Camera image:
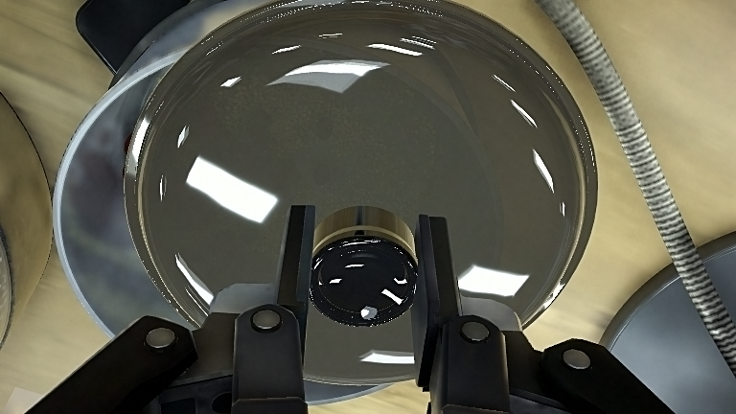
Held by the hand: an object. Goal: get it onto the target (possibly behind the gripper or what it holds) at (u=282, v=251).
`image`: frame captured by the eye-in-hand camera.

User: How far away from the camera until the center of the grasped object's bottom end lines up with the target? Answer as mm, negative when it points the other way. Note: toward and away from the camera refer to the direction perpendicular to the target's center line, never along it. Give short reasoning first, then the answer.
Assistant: Leading end at [362, 215], target at [282, 251]
Gap along the axis ≈ 4.6 mm
Pushed straight on, it lands at [361, 206]
Its miss has a component of 49.3 px toward the camera
Scale that way ≈ 3.03 px/mm
Offset = 49.3 / 3.03 = 16.3 mm
Answer: 16.3
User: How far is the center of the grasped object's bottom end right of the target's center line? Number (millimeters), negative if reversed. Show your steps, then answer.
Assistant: Leading end at [362, 215], target at [282, 251]
Gap along the axis ≈ 4.6 mm
Pushed straight on, it lands at [361, 206]
Its miss has a component of 77.3 px right
Scale that way ≈ 3.67 px/mm
Offset = 77.3 / 3.67 = 21.1 mm
Answer: 21.1
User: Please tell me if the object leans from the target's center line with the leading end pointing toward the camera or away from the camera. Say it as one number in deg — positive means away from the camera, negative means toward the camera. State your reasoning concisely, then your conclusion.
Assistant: If it were straight, the object would be seen about 33° from end-on
It's seen about 34° from end-on
Its rear end leans 34 - 33 = 1° away from the camera, so its leading end points toward the camera
Answer: -1
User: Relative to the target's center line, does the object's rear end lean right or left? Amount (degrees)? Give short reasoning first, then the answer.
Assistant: Leading end at [362, 215]
20 mm back along its center line: [362, 262]
If it were straight, that would be at [363, 261]
The difference has a component of 0.9 px left
At about 4.16 px/mm, that's 0.9 / 4.16 = 0.2 mm
Its rear end leans asin(0.2 / 20) = 1° that way, so its leading end points right
Answer: Left, 1°
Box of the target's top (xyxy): [51, 36, 502, 406]
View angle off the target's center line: 36°
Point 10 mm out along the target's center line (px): [279, 273]
